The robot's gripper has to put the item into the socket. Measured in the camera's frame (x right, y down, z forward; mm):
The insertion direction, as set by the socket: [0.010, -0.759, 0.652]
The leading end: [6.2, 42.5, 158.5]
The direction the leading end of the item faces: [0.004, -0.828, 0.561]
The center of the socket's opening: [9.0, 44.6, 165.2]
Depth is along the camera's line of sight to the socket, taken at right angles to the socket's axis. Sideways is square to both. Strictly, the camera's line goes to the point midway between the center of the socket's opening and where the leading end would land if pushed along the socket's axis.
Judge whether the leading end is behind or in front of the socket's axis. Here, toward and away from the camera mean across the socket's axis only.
in front
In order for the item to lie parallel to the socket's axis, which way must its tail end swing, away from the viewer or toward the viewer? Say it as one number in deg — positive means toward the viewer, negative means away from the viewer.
7
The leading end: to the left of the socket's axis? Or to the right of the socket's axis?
left
